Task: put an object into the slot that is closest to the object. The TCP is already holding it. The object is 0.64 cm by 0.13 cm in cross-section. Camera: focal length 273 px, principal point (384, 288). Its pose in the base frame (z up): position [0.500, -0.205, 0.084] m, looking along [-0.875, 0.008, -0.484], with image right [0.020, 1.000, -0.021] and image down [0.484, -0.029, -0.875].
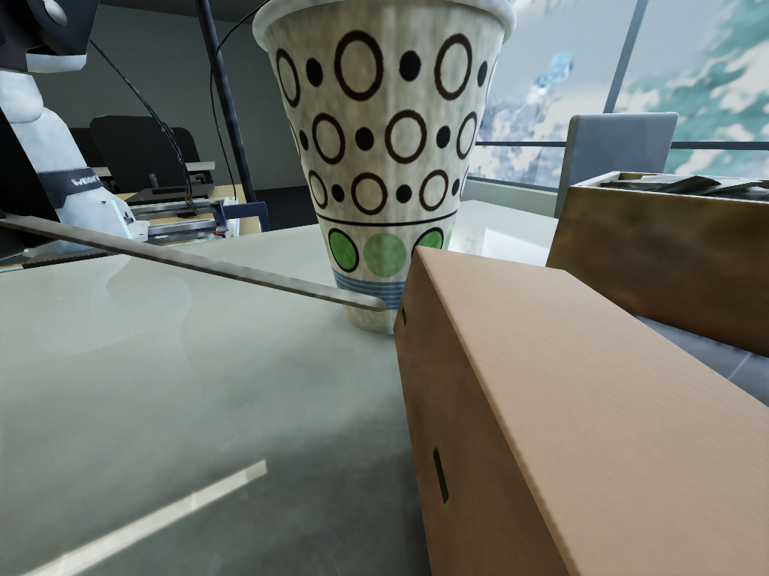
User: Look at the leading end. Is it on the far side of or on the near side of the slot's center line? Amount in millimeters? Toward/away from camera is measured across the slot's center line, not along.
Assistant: 4.5 mm to the near side
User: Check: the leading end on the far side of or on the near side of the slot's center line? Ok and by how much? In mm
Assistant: 4.5 mm to the near side
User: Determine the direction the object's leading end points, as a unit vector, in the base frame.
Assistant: [0.02, 0.96, -0.29]
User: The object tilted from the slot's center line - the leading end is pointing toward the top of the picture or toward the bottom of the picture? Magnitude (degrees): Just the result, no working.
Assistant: 6 degrees down
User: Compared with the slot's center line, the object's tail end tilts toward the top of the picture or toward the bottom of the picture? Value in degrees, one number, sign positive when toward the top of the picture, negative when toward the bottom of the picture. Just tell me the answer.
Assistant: 6
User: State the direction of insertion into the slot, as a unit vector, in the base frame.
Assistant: [-0.05, 0.97, -0.22]
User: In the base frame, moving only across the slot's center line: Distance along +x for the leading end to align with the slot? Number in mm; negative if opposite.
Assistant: -2.7
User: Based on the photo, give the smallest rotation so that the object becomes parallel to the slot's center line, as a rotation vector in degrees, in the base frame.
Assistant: [4, 1, 4]
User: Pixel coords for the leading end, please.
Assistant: (386, 306)
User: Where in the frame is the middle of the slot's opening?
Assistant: (404, 316)
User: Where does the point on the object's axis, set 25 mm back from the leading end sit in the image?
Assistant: (291, 284)
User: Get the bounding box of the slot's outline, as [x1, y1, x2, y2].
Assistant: [401, 305, 406, 327]
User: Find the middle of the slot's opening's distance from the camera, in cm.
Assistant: 7.9 cm
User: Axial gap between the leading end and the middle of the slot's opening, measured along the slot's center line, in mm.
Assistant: 6.3 mm
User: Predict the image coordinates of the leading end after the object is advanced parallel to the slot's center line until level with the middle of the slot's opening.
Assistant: (408, 309)
